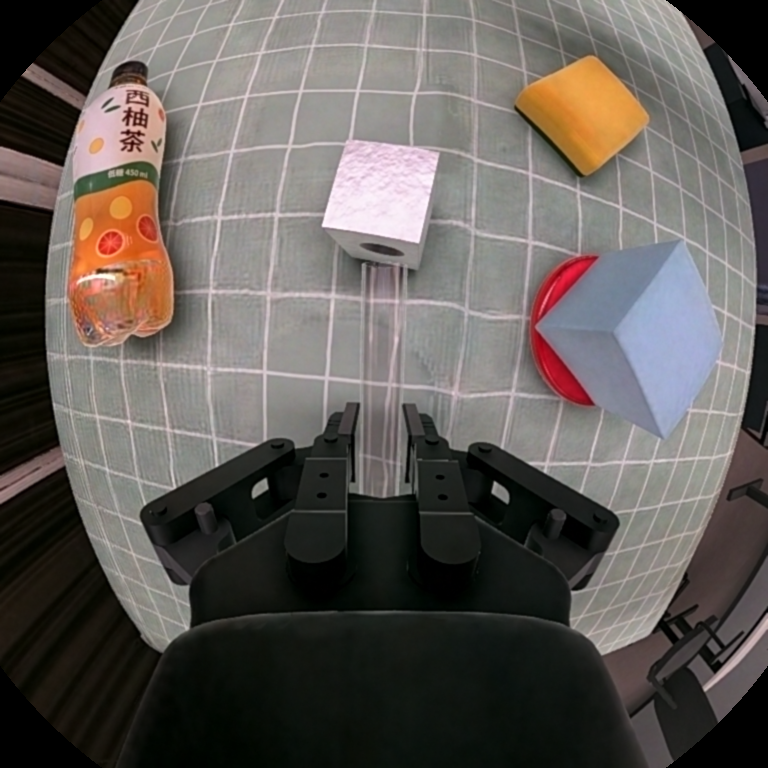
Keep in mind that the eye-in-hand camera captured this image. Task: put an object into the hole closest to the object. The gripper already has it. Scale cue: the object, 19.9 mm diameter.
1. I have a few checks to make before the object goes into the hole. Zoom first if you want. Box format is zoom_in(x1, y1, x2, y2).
zoom_in(300, 210, 510, 420)
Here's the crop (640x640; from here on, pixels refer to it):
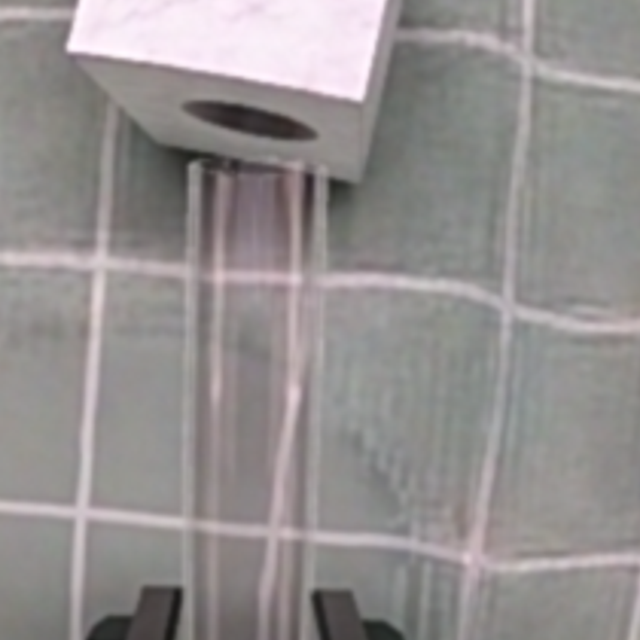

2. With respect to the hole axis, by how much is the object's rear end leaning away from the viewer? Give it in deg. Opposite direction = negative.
1

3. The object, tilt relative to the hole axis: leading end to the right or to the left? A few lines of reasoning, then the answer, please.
Leading end at (258, 166)
50 mm back along its center line: (249, 503)
If it were straight, that would be at (184, 496)
The difference has a component of 65.5 px to the right
At about 6.71 px/mm, that's 65.5 / 6.71 = 9.8 mm
Its rear end leans asin(9.8 / 50) = 11° that way, so its leading end points to the left
So: left
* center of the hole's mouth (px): (249, 121)
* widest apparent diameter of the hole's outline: 141 px
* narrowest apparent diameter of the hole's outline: 28 px
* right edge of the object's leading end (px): (326, 168)
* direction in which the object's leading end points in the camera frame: [0.03, -0.98, -0.22]
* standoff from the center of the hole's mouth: 6.7 mm
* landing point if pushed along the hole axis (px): (268, 122)
